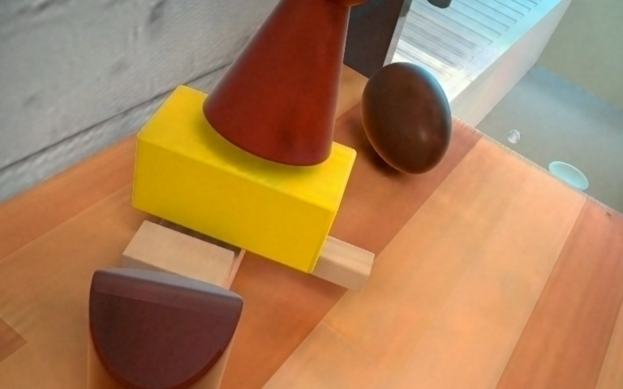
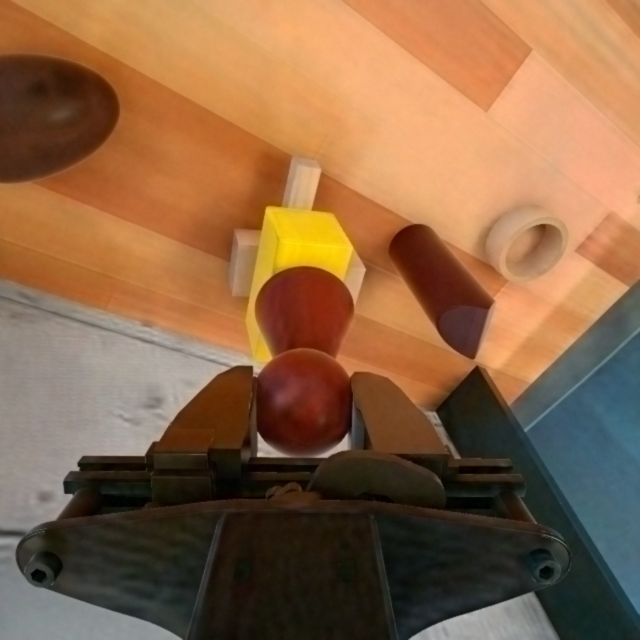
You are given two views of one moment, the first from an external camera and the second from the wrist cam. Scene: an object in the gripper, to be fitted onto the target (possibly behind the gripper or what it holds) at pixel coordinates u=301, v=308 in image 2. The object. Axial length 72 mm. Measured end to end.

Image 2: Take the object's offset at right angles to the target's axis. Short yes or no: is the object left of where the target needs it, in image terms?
No
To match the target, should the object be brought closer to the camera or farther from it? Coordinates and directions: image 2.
Farther
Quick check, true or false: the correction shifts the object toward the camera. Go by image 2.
False
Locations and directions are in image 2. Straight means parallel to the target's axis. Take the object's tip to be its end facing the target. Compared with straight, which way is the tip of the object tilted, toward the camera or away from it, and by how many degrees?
Away from the camera, 11°
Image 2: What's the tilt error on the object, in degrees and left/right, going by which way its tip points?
10° right
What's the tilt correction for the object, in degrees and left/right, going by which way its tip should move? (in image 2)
10° left
